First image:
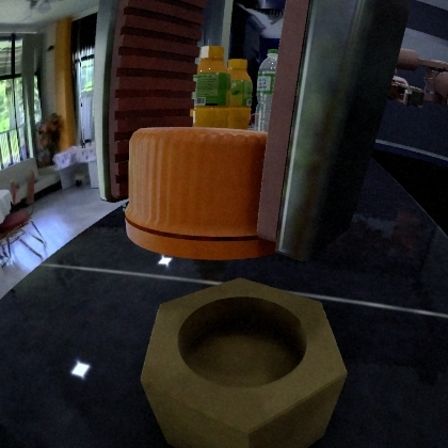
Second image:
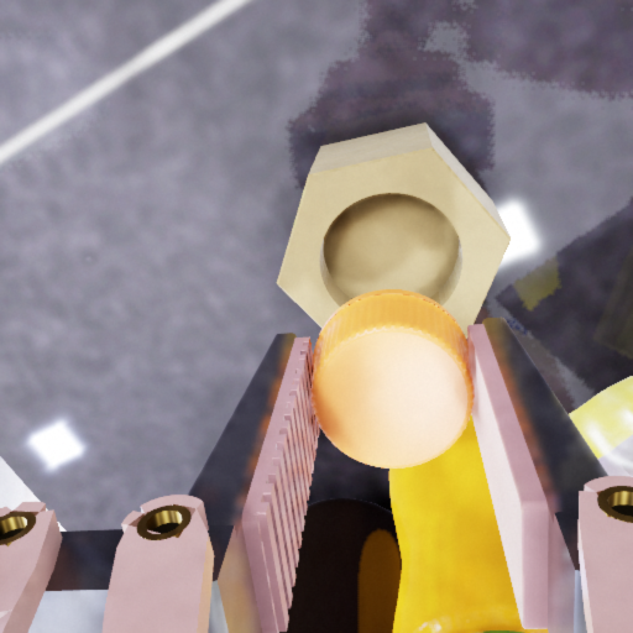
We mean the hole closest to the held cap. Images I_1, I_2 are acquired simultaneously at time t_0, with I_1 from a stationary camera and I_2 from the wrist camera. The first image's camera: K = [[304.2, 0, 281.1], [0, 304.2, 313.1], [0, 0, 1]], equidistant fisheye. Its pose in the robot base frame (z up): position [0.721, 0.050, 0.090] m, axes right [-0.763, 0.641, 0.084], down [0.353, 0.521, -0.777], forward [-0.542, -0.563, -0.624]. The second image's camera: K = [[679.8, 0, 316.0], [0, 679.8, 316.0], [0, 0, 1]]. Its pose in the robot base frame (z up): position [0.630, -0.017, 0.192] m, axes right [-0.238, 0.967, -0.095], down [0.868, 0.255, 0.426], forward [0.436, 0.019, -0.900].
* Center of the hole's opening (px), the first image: [242, 335]
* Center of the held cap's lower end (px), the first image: [213, 223]
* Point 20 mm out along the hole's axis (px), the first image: [242, 270]
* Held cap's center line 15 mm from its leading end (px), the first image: [219, 142]
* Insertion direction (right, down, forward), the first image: [-0.08, 0.78, 0.62]
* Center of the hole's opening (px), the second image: [390, 262]
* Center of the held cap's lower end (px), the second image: [391, 362]
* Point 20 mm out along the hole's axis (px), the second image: [390, 294]
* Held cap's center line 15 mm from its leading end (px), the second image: [391, 395]
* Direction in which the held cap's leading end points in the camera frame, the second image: [0.10, -0.34, 0.94]
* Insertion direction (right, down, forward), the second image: [0.10, -0.43, 0.90]
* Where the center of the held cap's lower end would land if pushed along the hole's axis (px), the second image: [390, 296]
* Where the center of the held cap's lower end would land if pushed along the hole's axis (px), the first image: [220, 354]

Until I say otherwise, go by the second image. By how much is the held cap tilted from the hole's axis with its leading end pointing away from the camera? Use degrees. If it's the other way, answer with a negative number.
5

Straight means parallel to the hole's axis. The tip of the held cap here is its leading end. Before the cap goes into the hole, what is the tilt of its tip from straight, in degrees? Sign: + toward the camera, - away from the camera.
-5°

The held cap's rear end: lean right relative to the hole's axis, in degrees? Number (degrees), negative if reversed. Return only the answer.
0

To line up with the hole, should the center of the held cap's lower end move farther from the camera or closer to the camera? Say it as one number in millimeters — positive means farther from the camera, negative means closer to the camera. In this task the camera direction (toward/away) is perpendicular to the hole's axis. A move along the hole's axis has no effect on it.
-9.1

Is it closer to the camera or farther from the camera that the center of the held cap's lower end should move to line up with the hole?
Closer

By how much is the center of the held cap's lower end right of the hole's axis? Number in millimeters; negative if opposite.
0.0

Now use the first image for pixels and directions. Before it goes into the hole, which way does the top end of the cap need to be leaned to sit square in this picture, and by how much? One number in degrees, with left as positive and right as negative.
4°

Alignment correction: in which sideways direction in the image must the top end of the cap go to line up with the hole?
Left
